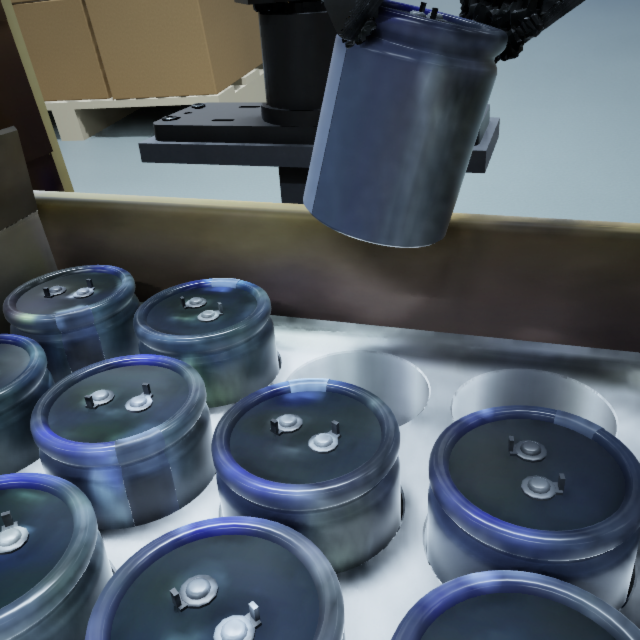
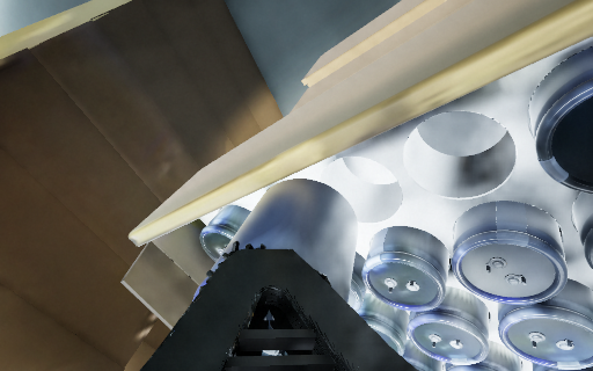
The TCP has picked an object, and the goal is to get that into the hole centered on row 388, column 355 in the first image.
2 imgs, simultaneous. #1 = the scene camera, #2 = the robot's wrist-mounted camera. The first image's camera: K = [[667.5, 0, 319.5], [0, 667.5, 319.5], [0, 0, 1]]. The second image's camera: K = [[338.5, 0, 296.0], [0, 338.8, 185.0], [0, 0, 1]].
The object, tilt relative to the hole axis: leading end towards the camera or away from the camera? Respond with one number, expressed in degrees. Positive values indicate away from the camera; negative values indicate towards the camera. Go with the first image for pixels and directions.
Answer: 0
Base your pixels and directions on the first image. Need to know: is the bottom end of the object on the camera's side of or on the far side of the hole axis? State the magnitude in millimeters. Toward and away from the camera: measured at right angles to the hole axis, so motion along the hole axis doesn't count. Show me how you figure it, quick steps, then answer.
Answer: The first image: leading end at [373, 217], hole at [355, 388]
The second image: leading end at [306, 223], hole at [359, 192]
Let g be the gap along the axis, d the offset away from the first image's camera, and s the offset to the right in the first image
s ≈ 6.3 mm
In the first image it looks 44.4 mm out along the axis: 0.82 g + 0.57 d - 0.01 s = 44.4
In the second image it looks -12.9 mm across the axis (right is positive): -0.92 d + 0.4 s = -12.9
Solving: g = 42.6 mm, d = 16.8 mm
=> 16.8 mm to the far side
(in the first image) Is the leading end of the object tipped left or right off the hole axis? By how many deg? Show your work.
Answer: Leading end at [373, 217]
50 mm back along its center line: [427, 13]
If it were straight, that would be at [368, 8]
The difference has a component of 58.2 px right
At about 4.45 px/mm, that's 58.2 / 4.45 = 13.1 mm
Its back end leans asin(13.1 / 50) = 15° that way, so its leading end points left
=> 15° left
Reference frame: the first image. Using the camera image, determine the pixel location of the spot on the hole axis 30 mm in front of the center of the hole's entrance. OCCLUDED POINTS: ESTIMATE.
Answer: [351, 289]
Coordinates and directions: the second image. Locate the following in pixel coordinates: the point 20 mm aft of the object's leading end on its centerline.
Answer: [292, 257]
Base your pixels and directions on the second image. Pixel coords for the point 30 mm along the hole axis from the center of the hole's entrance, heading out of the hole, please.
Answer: [339, 236]
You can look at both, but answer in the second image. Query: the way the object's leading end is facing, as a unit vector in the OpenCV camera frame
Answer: [0.24, -0.44, 0.86]
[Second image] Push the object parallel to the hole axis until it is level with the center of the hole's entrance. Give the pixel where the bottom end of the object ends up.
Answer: [341, 162]
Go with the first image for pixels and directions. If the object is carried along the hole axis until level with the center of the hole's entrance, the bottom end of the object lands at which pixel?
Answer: [376, 355]
